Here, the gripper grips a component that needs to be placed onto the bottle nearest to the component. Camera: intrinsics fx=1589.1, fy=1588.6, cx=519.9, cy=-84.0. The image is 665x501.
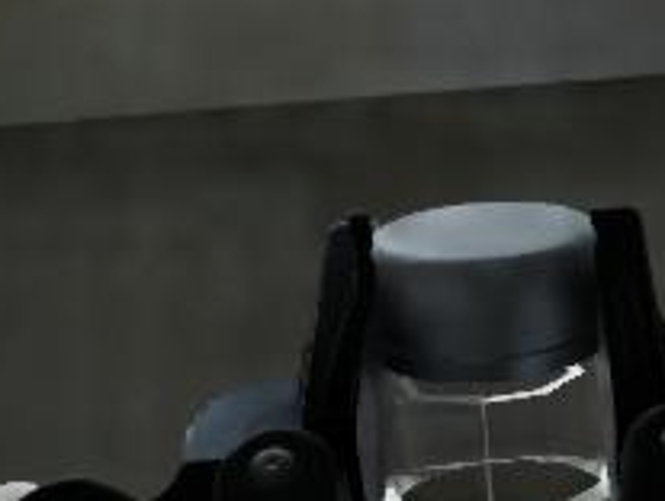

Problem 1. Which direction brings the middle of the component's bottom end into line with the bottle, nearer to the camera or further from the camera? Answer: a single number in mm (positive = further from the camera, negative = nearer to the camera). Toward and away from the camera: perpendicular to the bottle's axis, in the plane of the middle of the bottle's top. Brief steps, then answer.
Lower end at (490, 342), bottle at (490, 375)
Gap along the axis ≈ 5.0 mm
Pushed straight on, it lands at (493, 383)
Its miss has a component of 7.8 px nearer to the camera
Scale that way ≈ 2.26 px/mm
Offset = 7.8 / 2.26 = 3.5 mm
So: +3.5

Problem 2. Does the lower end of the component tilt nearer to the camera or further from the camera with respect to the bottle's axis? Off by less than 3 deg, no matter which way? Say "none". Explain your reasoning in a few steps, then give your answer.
If it were straight, the component would be seen about 76° from end-on
It's seen about 71° from end-on
Its top leans 76 - 71 = 5° nearer to the camera, so its lower end points further from the camera
So: further

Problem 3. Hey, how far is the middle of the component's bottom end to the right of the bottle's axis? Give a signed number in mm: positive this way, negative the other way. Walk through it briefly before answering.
Lower end at (490, 342), bottle at (490, 375)
Gap along the axis ≈ 5.0 mm
Pushed straight on, it lands at (493, 383)
Its miss has a component of 2.5 px to the right
Scale that way ≈ 8.16 px/mm
Offset = 2.5 / 8.16 = 0.3 mm
So: +0.3
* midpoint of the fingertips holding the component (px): (488, 274)
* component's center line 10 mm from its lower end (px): (485, 261)
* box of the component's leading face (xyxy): [372, 305, 607, 385]
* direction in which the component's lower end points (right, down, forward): [0.06, 1.00, 0.07]
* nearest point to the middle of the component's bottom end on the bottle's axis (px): (487, 335)
